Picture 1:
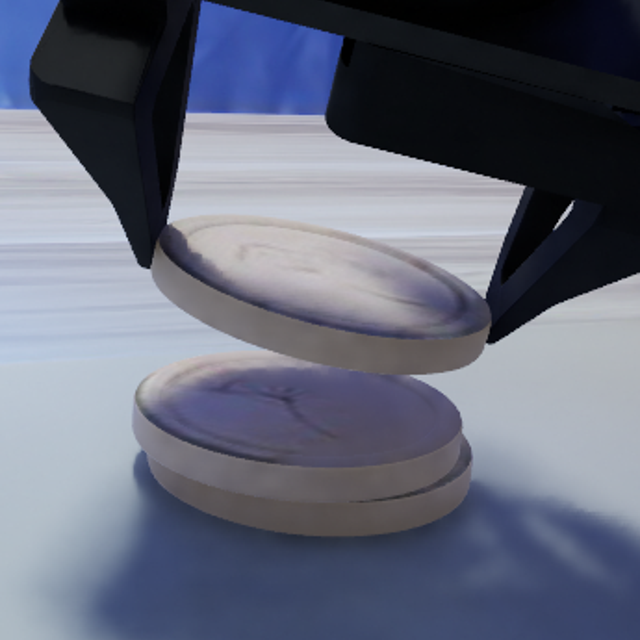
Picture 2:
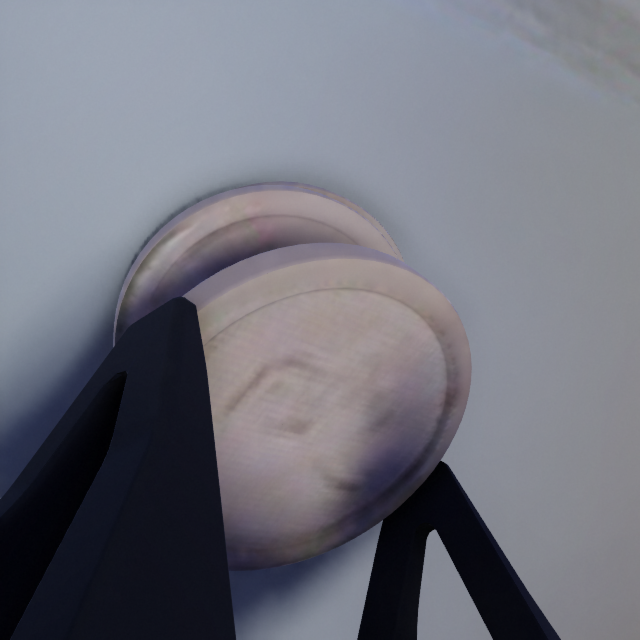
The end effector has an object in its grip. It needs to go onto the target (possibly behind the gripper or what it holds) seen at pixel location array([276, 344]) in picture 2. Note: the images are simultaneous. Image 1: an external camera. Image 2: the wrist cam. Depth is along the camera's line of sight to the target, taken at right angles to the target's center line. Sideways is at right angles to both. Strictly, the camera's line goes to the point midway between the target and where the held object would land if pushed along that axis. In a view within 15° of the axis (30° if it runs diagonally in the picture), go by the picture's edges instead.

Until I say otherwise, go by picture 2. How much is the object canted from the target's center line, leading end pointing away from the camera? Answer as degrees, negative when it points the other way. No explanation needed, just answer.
-8.8
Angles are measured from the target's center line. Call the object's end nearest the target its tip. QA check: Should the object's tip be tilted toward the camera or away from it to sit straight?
The tip should be tilted 8.8° away from the camera.
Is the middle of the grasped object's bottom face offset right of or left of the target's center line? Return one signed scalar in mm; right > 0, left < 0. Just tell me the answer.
-3.3
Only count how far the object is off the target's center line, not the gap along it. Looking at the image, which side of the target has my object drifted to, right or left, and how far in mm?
Left, 3.3 mm
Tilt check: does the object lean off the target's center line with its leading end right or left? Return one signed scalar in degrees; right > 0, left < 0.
-1.1
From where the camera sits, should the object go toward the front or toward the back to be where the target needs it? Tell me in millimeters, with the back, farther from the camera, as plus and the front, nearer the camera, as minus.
-3.9 mm
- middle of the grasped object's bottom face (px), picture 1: (317, 305)
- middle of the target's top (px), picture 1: (298, 400)
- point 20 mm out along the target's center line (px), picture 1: (305, 321)
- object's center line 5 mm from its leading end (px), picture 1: (322, 285)
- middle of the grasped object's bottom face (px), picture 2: (298, 410)
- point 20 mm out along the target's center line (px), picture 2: (297, 378)
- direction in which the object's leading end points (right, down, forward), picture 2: [-0.38, -0.46, 0.80]
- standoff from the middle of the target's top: 25.4 mm
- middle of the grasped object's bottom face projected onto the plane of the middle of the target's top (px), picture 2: (272, 362)
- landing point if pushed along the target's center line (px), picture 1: (308, 407)
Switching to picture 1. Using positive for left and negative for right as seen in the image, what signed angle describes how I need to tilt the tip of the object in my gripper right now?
-8.6°
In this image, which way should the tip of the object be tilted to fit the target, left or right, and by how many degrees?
Right, 8.6 degrees
